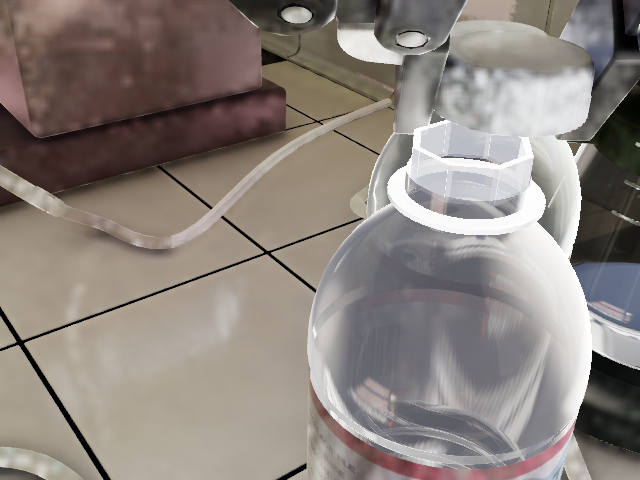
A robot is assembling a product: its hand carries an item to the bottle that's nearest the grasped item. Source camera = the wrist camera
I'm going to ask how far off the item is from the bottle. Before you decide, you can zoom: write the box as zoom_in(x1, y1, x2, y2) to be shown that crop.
zoom_in(360, 0, 640, 280)
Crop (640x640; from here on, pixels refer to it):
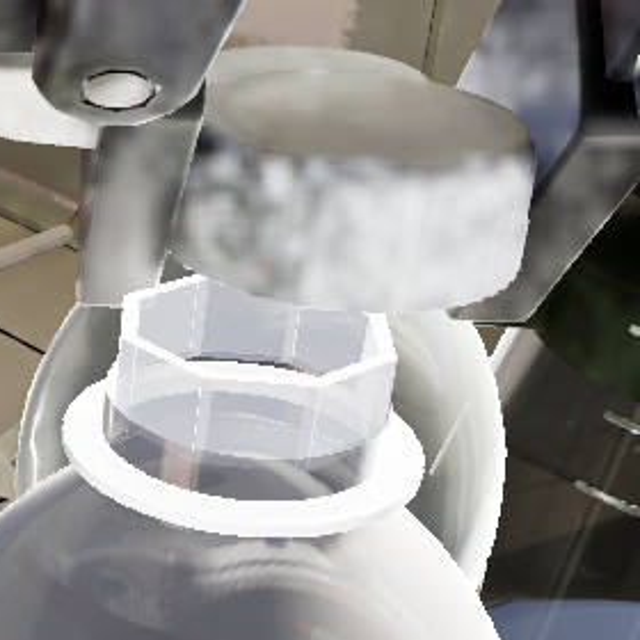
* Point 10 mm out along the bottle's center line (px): (271, 214)
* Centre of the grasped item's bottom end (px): (334, 246)
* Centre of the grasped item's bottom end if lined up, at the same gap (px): (266, 249)
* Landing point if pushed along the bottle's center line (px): (323, 321)
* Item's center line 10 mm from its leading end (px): (353, 130)
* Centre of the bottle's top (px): (255, 325)
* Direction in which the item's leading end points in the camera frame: [-0.02, 0.86, 0.51]
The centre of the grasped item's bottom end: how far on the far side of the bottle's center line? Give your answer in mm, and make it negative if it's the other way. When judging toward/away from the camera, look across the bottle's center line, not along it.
2.6
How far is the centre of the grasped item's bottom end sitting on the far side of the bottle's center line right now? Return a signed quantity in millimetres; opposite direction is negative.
2.6
